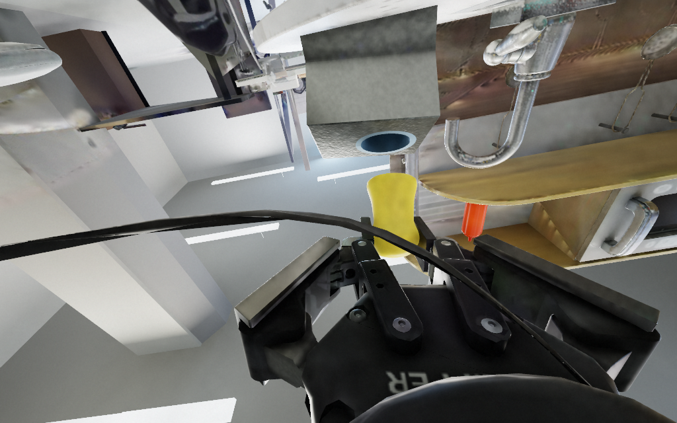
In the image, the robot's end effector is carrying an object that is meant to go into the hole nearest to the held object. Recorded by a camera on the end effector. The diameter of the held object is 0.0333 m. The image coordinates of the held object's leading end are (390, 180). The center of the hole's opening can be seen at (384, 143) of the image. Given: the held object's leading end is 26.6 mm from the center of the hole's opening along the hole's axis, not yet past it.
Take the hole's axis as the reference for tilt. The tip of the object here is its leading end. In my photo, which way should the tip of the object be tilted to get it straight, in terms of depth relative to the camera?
Toward the camera
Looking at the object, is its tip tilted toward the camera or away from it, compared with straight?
away
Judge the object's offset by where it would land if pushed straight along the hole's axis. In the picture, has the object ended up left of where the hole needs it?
No
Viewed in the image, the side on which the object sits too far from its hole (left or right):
Right
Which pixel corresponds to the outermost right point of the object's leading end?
(416, 179)
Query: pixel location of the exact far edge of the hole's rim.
(385, 152)
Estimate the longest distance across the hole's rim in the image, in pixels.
50 px
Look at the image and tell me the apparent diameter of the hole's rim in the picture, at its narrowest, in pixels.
18 px
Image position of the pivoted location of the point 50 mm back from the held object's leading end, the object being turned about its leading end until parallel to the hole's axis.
(394, 254)
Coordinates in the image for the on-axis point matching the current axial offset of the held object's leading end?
(386, 181)
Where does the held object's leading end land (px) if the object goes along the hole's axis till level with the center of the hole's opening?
(388, 143)
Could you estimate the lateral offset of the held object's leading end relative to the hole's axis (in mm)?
3 mm
